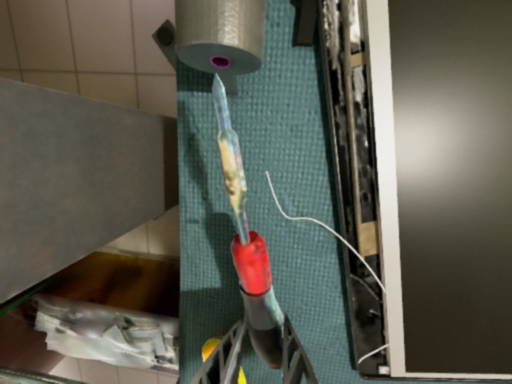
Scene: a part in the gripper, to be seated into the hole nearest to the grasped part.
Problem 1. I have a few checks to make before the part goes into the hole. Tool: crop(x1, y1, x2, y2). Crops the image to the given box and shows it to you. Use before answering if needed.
crop(180, 40, 300, 160)
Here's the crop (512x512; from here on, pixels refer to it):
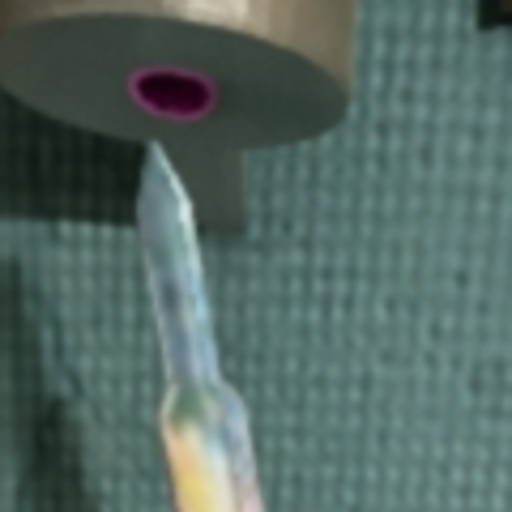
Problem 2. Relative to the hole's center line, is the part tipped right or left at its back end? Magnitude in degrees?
Right, 16 deg
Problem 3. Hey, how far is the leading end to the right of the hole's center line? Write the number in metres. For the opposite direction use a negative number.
-0.0020
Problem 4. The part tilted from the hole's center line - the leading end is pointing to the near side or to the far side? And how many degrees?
Near side, 6 deg
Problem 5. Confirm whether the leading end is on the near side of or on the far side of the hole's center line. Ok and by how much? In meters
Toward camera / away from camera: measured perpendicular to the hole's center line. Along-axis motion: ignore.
Near side, 0.0019 m
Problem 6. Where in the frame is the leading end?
(150, 142)
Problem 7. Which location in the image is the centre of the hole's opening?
(174, 95)
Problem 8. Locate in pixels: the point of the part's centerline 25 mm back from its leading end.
(219, 435)
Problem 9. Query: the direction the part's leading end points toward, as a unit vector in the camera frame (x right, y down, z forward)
[-0.19, -0.91, -0.37]
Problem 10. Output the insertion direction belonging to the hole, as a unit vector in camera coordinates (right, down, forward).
[0.06, -0.97, -0.24]
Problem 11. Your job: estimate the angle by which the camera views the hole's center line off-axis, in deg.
72 deg
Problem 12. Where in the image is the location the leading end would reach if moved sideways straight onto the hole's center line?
(173, 151)
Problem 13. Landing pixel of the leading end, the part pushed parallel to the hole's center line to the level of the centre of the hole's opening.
(150, 84)
